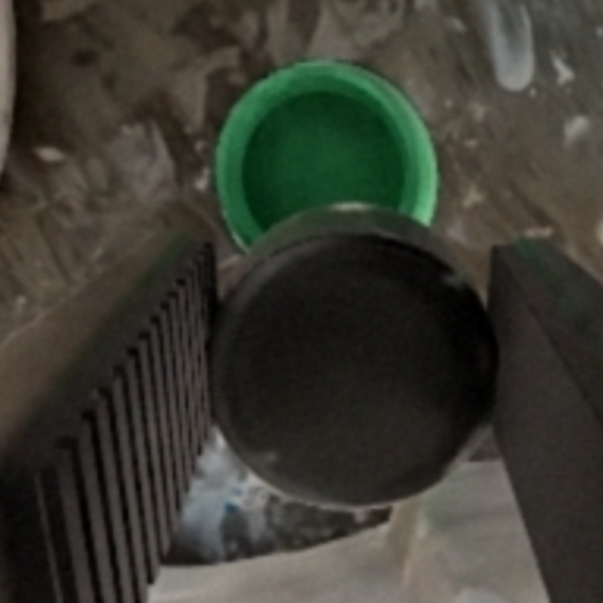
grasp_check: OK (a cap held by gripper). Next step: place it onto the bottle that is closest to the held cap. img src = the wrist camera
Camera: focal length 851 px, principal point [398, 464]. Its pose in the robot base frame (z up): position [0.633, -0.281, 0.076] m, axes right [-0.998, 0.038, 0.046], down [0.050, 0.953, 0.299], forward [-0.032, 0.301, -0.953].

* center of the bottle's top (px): [318, 176]
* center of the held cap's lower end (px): [352, 337]
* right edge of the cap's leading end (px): [483, 335]
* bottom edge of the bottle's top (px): [320, 281]
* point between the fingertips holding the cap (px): [354, 320]
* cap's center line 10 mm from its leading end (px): [353, 363]
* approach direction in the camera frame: [-0.05, -0.30, 0.95]
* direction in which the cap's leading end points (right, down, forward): [-0.06, -0.46, 0.88]
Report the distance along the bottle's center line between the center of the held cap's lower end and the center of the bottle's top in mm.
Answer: Can't tell exactly from nearly end-on: roughly 0 to 12 mm. A side view would help.
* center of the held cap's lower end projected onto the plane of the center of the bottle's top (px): [352, 327]
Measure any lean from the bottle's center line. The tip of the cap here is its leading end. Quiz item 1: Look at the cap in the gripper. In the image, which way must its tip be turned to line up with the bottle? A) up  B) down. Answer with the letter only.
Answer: B
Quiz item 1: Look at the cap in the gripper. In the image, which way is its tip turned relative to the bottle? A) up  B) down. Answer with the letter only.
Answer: A
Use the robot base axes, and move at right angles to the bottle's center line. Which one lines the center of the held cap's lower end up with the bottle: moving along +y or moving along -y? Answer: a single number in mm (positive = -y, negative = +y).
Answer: 21.0
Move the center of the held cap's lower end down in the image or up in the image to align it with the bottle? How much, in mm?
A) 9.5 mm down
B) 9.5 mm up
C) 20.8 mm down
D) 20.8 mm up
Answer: D
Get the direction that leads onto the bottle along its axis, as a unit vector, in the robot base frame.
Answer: [0.00, 0.00, -1.00]
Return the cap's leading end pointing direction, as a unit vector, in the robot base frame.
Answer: [0.01, -0.18, -0.98]
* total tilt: 10 degrees
